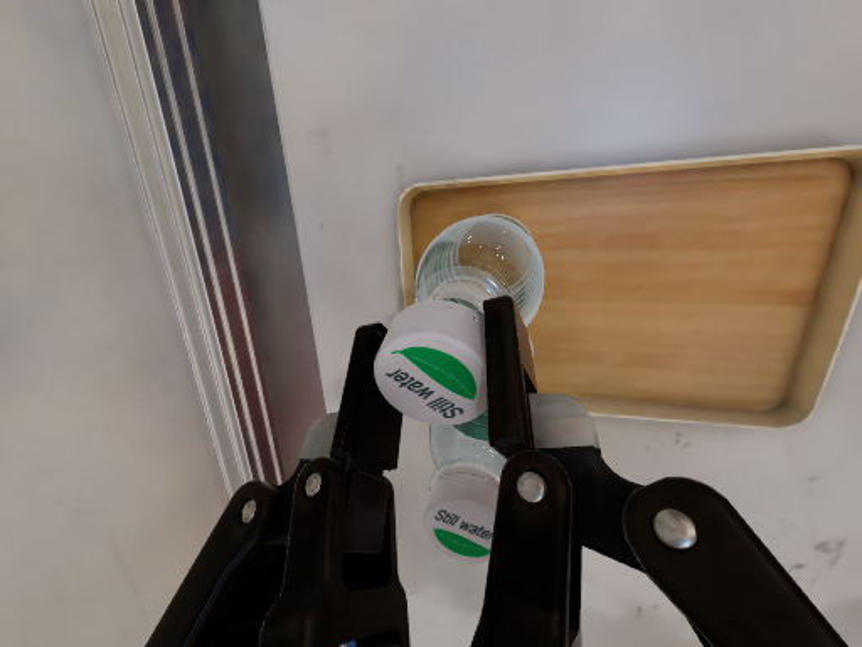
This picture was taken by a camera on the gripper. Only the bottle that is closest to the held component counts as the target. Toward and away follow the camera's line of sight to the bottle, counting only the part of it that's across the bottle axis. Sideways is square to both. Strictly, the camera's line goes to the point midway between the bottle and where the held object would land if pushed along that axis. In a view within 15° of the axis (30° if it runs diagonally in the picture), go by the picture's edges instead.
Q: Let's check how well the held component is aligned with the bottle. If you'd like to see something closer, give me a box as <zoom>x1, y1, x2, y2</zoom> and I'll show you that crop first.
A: <zoom>370, 260, 540, 430</zoom>
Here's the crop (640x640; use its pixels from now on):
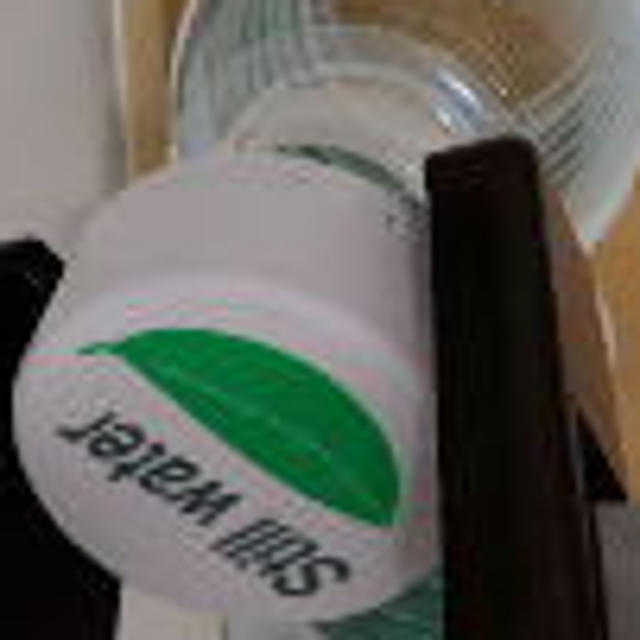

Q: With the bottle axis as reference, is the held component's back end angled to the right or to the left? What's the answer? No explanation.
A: Right

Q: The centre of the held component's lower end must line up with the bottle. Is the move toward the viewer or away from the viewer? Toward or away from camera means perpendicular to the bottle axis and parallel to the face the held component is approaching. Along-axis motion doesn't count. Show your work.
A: Leading end at (271,334), bottle at (310,277)
Gap along the axis ≈ 4.5 mm
Pushed straight on, it lands at (283,313)
Its miss has a component of 43.6 px away from the viewer
Scale that way ≈ 11.37 px/mm
Offset = 43.6 / 11.37 = 3.8 mm
Final answer: Toward

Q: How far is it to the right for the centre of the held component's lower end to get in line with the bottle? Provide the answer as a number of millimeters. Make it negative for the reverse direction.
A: 0.6

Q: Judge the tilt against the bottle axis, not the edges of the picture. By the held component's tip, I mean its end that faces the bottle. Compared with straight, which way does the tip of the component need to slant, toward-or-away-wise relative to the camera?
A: Away from the camera

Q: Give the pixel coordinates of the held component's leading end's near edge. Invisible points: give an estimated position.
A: (362,175)

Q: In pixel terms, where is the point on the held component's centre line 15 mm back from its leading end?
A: (229,468)

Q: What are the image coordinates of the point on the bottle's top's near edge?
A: (383,140)

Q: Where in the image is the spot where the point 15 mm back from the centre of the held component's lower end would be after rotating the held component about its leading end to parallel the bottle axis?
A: (224,423)
